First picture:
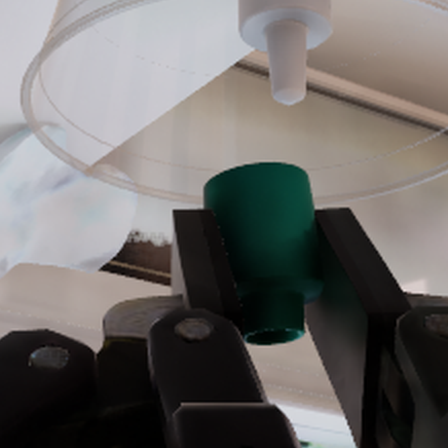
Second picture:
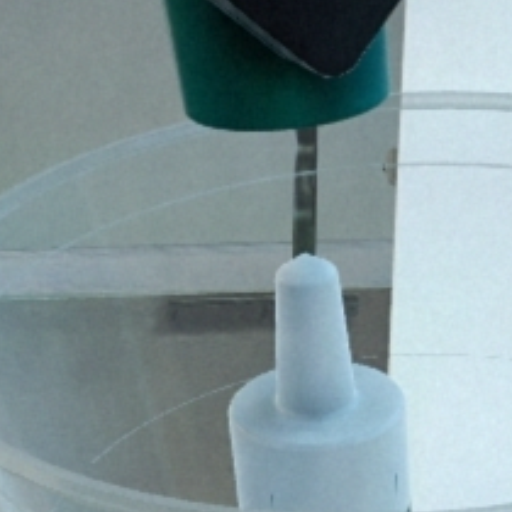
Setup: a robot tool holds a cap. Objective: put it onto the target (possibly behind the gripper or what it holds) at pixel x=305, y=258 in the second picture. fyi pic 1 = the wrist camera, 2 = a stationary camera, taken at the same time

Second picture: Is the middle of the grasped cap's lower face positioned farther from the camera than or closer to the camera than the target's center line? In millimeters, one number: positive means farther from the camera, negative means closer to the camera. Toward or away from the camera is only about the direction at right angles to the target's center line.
-8.0
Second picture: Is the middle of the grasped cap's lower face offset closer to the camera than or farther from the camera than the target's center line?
Closer
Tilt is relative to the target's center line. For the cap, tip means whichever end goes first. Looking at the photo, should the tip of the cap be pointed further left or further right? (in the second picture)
It should be pointed further left.
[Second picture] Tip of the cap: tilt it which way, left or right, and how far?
3° to the left
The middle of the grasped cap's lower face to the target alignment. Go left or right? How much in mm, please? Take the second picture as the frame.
Right, 0.5 mm
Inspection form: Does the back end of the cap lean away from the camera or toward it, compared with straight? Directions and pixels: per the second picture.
The back end leans 3° away from the camera.
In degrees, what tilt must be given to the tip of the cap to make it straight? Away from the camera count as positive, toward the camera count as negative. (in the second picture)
+3°
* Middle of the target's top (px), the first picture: (289, 102)
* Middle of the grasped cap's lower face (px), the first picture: (254, 181)
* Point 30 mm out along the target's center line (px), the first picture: (296, 258)
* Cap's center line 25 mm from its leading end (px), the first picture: (270, 323)
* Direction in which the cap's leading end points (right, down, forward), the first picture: [0.00, -0.86, 0.52]
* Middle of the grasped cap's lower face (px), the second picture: (287, 105)
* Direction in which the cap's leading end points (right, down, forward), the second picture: [0.11, 0.84, 0.53]
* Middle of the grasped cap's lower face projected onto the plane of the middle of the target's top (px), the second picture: (302, 295)
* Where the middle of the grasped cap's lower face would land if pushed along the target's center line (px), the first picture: (252, 91)
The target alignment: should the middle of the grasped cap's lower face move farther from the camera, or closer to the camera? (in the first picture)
Farther
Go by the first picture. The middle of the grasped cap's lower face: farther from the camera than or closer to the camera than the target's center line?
Closer
